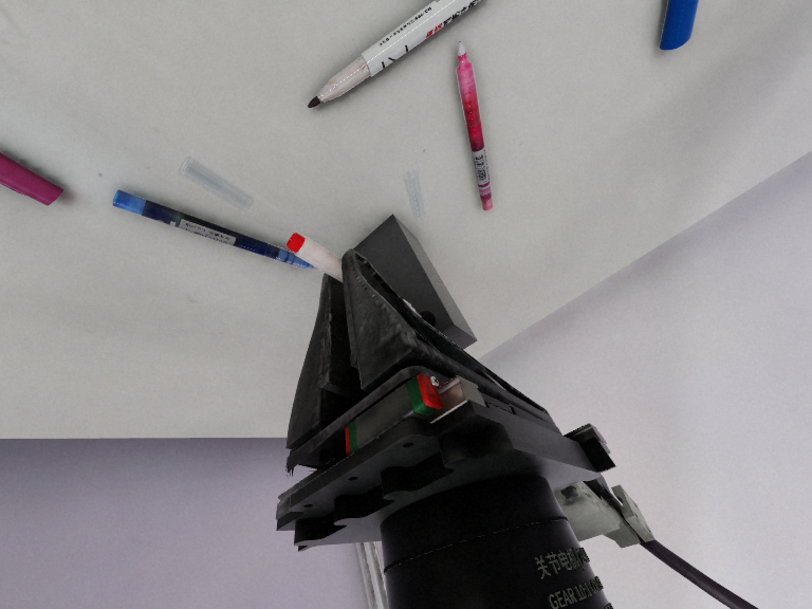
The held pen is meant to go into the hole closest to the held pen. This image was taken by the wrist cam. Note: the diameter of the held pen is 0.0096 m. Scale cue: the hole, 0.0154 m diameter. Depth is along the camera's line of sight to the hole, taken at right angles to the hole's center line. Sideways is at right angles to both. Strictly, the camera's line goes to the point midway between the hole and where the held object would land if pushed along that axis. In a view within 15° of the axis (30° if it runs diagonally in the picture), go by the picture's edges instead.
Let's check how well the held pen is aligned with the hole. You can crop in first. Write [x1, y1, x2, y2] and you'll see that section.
[370, 280, 480, 390]
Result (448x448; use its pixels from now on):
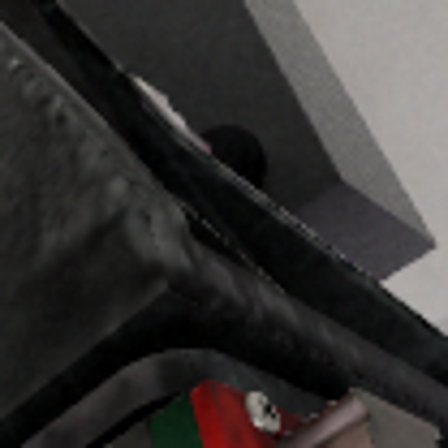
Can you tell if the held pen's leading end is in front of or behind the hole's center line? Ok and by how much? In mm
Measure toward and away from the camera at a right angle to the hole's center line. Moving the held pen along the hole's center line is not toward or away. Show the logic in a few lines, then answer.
Leading end at x=204, y=160, hole at x=220, y=173
Gap along the axis ≈ 5.8 mm
Pushed straight in, it lands at x=223, y=171
Its miss has a component of 2.0 px toward the viewer
Scale that way ≈ 5.46 px/mm
Offset = 2.0 / 5.46 = 0.4 mm
Answer: In front, 0.4 mm
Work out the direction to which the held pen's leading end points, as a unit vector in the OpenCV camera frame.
[0.69, 0.44, 0.57]
